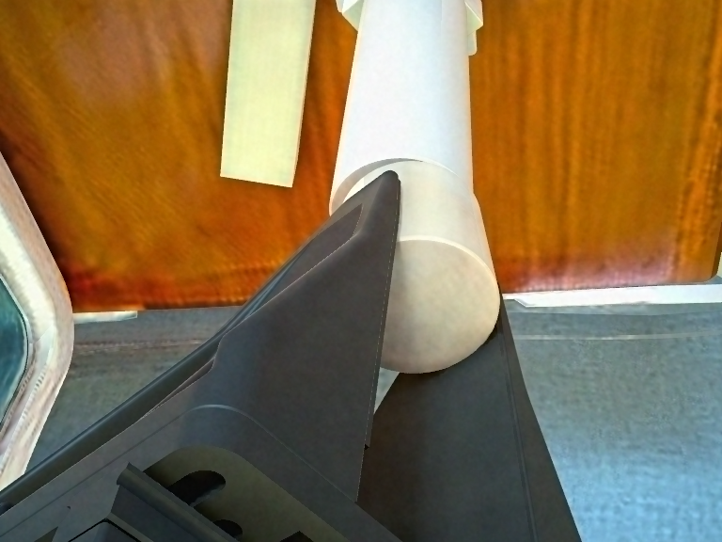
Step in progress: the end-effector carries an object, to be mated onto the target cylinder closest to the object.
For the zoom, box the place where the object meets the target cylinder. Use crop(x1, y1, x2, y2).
crop(240, 40, 560, 360)
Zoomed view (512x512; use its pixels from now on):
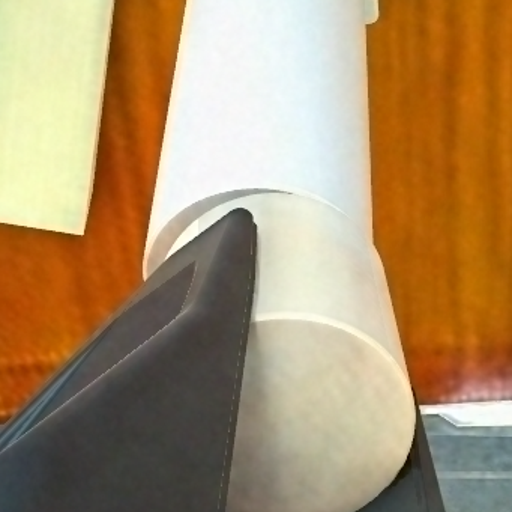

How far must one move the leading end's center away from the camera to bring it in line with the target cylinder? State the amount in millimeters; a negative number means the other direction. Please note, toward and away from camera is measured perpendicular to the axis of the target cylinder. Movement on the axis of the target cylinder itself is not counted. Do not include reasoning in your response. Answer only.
0.2

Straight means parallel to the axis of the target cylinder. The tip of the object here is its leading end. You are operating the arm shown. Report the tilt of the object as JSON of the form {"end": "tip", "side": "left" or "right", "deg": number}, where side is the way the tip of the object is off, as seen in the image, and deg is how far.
{"end": "tip", "side": "left", "deg": 4}

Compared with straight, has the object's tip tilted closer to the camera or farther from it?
Farther from the camera.

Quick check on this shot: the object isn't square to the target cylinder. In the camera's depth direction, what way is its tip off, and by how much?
Away from the camera, 11°
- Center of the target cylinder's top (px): (257, 281)
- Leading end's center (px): (271, 294)
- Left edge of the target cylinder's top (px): (141, 275)
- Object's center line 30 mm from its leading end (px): (283, 428)
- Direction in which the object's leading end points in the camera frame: [0.00, -0.54, 0.84]
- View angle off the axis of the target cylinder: 39°
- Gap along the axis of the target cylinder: 2.9 mm
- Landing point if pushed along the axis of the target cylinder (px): (271, 280)
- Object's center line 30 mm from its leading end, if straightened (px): (263, 466)
